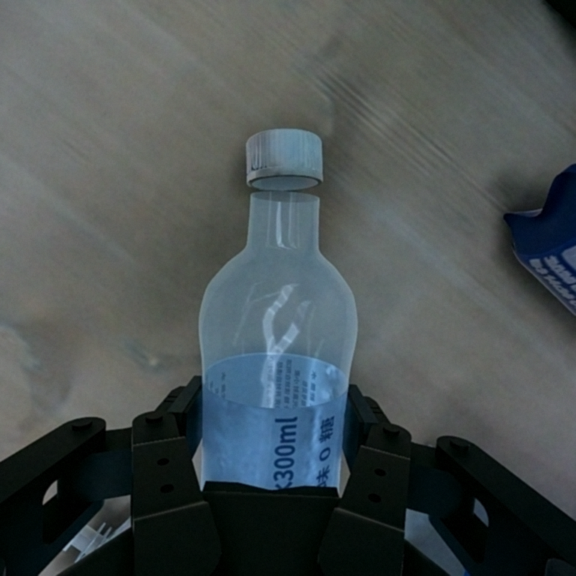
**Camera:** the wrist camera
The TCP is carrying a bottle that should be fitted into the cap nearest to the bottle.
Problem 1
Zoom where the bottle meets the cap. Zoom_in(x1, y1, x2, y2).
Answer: zoom_in(90, 130, 440, 480)
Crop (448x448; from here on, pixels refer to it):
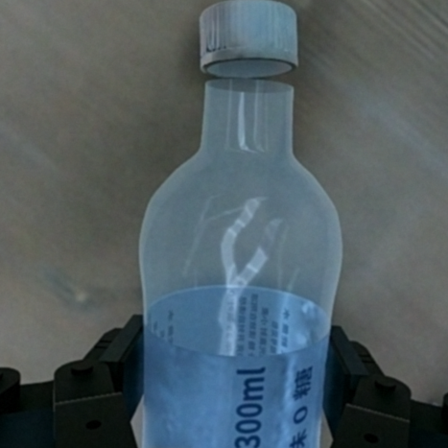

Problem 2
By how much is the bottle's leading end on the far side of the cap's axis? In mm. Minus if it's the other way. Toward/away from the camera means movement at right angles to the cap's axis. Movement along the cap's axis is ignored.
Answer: -15

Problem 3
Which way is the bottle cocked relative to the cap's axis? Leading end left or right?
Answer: Right

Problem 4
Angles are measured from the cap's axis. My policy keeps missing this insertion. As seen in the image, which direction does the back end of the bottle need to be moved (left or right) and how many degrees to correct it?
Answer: Right, 4.6 degrees

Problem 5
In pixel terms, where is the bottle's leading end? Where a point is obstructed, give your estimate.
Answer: (249, 86)

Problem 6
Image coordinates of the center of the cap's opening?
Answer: (249, 69)

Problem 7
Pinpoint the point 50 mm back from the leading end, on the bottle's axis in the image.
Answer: (241, 254)

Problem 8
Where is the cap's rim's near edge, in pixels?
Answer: (249, 59)

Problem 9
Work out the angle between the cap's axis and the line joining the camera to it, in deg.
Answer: 78.3°

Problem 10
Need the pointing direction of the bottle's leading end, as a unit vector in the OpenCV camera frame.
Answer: [0.05, -0.99, -0.11]

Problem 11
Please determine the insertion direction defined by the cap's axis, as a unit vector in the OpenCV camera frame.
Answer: [-0.03, -0.99, -0.10]

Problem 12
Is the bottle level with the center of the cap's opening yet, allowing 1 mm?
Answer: No

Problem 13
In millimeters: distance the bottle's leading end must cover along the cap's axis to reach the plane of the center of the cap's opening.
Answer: 8 mm

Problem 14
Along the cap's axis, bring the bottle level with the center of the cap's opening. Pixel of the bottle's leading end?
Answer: (248, 58)

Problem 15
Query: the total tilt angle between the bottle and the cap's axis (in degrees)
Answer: 4.6°
